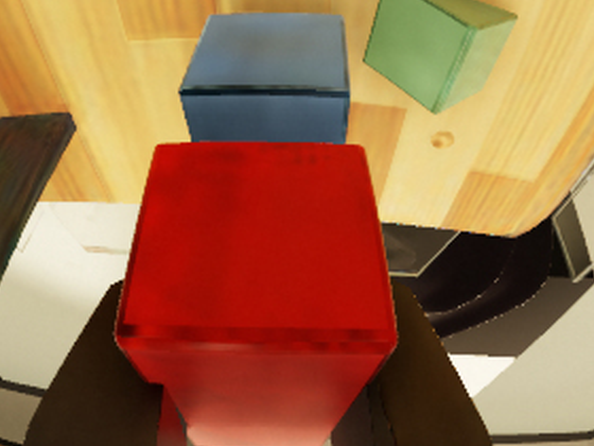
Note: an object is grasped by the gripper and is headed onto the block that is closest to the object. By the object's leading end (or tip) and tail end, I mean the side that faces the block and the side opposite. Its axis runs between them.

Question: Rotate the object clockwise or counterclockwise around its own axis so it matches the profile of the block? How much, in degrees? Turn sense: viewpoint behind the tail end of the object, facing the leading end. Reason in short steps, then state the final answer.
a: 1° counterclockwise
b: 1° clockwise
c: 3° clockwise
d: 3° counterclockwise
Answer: Across its leading end, its midline runs from (184, 263) to (337, 265)
Matched to the block, that would run from (184, 266) to (338, 263)
So it's rolled about 3° clockwise
Final answer: d
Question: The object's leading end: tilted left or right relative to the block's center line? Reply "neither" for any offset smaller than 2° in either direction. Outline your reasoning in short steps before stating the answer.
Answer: Leading end at (260, 264)
20 mm back along its center line: (258, 365)
If it were straight, that would be at (247, 367)
The difference has a component of 10.2 px right
At about 5.95 px/mm, that's 10.2 / 5.95 = 1.7 mm
Its tail end leans asin(1.7 / 20) = 5° that way, so its leading end points left
Final answer: left
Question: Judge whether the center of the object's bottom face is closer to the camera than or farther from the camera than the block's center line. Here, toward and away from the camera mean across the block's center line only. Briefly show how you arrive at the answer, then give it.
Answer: Leading end at (260, 264), block at (270, 202)
Gap along the axis ≈ 16.7 mm
Pushed straight on, it lands at (269, 195)
Its miss has a component of 7.3 px closer to the camera
Scale that way ≈ 2.91 px/mm
Offset = 7.3 / 2.91 = 2.5 mm
Final answer: closer
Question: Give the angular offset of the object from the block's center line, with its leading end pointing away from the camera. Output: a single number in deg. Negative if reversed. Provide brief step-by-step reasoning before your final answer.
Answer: If it were straight, the object would be seen about 61° from end-on
It's seen about 57° from end-on
Its tail end leans 61 - 57 = 4° closer to the camera, so its leading end points farther from the camera
Final answer: 4
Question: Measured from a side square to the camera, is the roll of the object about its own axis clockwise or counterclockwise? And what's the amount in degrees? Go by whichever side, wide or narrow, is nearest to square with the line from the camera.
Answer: 1° counterclockwise
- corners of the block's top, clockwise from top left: (173, 89), (353, 91), (329, 275), (223, 269)
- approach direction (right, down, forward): [0.12, -0.89, 0.44]
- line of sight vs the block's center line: 52°
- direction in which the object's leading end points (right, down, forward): [0.04, -0.86, 0.51]
